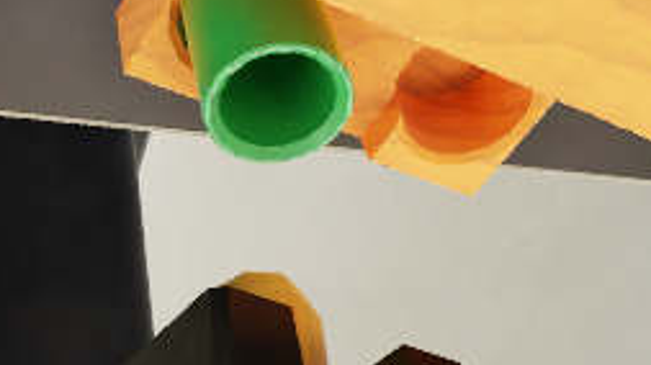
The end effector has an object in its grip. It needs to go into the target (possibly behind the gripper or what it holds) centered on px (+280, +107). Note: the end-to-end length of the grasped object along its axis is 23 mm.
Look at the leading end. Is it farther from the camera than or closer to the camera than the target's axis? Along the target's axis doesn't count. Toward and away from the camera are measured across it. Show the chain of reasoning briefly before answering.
Leading end at [256, 298], target at [280, 107]
Gap along the axis ≈ 30.2 mm
Pushed straight in, it lands at [214, 103]
Its miss has a component of 19.5 px closer to the camera
Scale that way ≈ 6.66 px/mm
Offset = 19.5 / 6.66 = 2.9 mm
So: closer

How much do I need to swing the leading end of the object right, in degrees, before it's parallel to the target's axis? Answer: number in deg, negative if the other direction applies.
-6
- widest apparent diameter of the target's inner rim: 131 px
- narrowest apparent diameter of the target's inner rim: 100 px
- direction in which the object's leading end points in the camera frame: [-0.09, -0.66, 0.74]
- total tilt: 6°
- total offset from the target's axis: 7.9 mm
